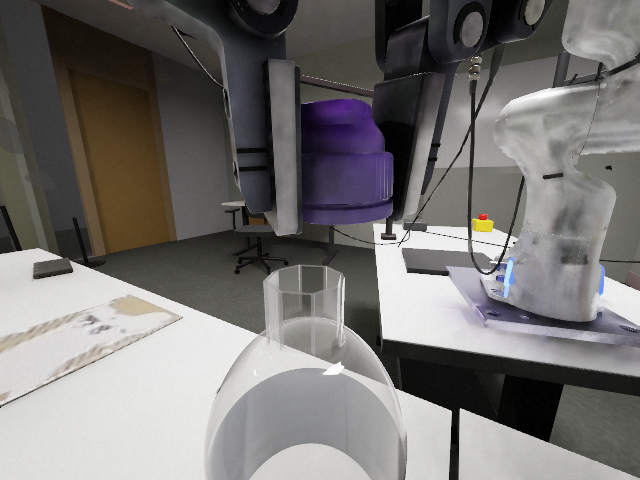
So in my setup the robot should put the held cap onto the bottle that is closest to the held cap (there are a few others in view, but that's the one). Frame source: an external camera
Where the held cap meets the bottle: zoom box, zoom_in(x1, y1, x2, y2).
zoom_in(190, 70, 490, 370)
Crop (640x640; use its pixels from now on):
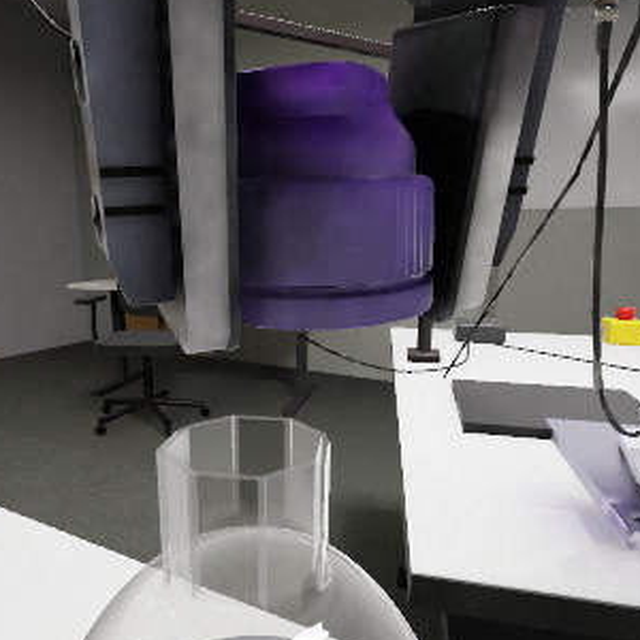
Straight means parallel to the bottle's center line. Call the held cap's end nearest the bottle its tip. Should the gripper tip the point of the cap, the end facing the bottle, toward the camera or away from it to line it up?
Toward the camera
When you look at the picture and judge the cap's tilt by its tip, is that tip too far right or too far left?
The tip is too far right.
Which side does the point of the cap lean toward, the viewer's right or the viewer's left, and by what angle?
The viewer's right, 2°
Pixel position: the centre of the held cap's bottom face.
(315, 303)
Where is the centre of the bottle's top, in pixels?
(244, 442)
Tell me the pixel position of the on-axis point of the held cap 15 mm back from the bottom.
(314, 193)
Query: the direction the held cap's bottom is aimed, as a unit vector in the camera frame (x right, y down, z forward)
[0.04, 0.95, 0.32]
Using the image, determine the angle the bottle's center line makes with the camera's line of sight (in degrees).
68°
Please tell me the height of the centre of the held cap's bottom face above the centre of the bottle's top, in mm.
21.6 mm
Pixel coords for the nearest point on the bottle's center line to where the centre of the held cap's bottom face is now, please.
(243, 302)
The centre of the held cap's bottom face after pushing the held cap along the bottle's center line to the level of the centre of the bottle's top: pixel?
(312, 443)
